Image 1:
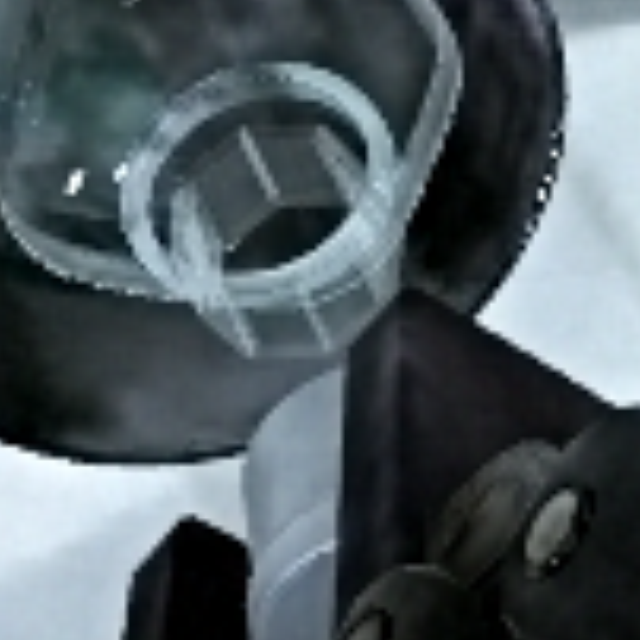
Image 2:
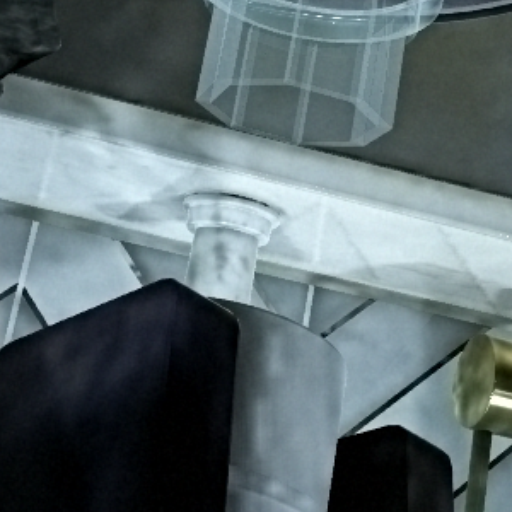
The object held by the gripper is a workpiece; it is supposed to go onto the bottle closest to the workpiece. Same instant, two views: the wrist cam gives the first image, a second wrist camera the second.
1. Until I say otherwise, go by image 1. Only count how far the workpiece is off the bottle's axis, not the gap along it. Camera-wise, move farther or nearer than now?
Nearer

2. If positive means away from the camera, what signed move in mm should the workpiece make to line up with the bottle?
-3 mm

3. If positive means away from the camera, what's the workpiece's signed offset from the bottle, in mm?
+3 mm

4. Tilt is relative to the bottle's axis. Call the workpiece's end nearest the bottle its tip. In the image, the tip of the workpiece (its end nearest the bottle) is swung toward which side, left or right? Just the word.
right
